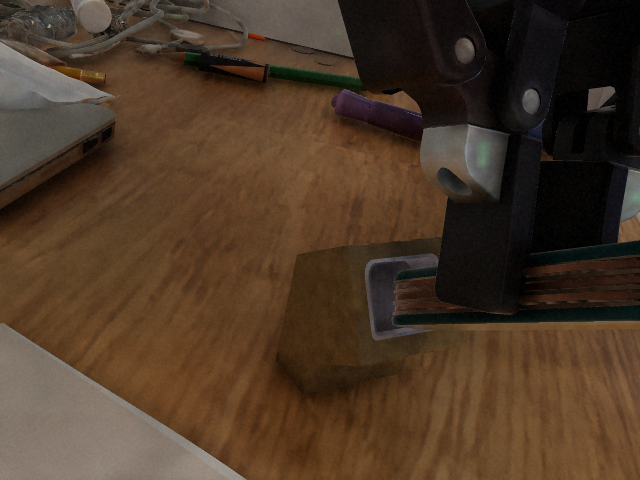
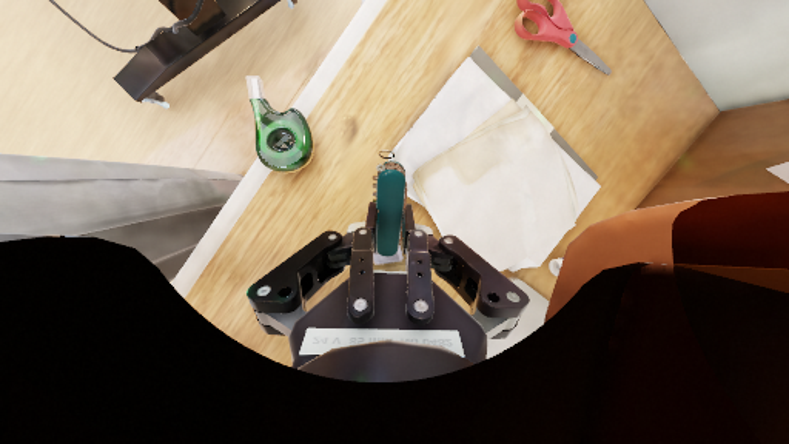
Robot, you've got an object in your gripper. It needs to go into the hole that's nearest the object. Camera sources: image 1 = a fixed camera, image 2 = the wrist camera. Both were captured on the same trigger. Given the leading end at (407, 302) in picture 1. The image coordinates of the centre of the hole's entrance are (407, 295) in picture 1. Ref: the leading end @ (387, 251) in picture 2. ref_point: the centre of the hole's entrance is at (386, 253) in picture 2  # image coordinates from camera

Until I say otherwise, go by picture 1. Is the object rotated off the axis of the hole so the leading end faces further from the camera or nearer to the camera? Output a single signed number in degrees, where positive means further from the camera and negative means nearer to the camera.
+1
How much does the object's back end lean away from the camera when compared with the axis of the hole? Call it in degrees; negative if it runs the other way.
-1
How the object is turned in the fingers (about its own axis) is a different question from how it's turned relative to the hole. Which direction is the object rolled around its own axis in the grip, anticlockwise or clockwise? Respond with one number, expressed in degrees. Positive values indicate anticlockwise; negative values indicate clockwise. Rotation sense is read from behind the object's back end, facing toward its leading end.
-1
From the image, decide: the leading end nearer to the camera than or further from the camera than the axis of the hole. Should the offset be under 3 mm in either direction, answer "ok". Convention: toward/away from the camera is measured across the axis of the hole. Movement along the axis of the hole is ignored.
ok
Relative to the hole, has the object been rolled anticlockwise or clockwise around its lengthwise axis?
Clockwise
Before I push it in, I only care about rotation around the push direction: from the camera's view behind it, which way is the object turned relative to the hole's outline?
Clockwise
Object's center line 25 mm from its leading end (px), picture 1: (467, 298)
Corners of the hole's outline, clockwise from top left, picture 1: (366, 263), (436, 256), (445, 324), (375, 337)
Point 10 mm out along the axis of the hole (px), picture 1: (430, 293)
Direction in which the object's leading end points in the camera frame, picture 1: [-0.50, 0.11, 0.86]
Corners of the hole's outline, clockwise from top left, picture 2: (371, 247), (397, 243), (402, 260), (374, 264)
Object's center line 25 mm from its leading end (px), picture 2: (387, 233)
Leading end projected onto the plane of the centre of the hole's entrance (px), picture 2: (387, 251)
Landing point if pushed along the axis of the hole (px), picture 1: (406, 302)
